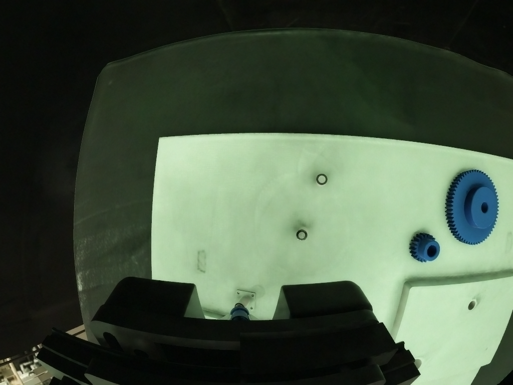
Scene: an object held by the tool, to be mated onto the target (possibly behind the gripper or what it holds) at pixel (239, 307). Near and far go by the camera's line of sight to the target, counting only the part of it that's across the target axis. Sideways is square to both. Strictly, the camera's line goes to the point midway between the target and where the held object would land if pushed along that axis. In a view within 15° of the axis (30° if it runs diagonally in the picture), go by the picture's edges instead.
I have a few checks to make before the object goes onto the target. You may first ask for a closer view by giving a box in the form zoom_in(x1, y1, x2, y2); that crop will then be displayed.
zoom_in(190, 260, 290, 360)
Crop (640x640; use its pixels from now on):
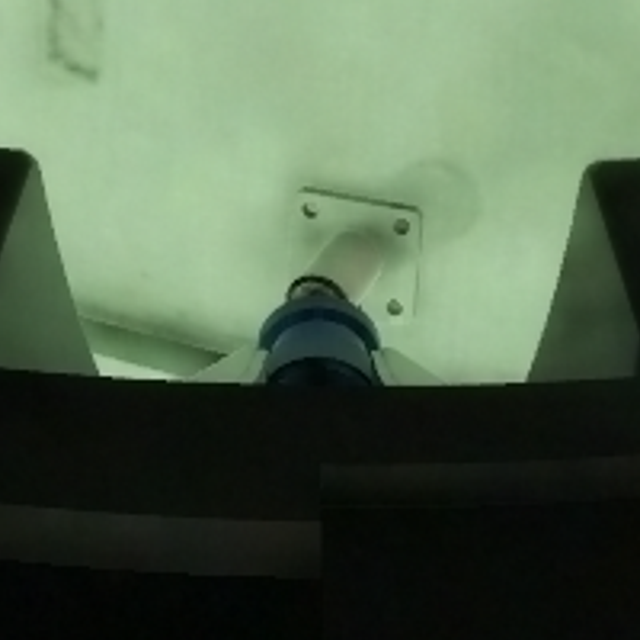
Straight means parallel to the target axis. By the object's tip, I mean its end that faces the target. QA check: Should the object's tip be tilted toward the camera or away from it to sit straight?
The tip should be tilted 10.0° toward the camera.
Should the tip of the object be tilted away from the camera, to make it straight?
No
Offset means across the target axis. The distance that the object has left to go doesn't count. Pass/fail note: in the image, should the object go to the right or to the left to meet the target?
To the left
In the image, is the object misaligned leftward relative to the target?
No
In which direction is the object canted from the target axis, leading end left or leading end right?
Left
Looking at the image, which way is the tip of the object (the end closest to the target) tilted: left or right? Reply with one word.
left
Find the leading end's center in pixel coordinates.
[319, 345]
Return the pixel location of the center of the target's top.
[316, 306]
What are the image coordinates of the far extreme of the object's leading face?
[289, 389]
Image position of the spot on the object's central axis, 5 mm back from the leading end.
[319, 365]
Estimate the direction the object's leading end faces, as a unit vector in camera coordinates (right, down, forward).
[-0.06, 0.05, 1.00]
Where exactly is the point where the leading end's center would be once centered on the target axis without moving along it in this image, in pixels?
[290, 341]
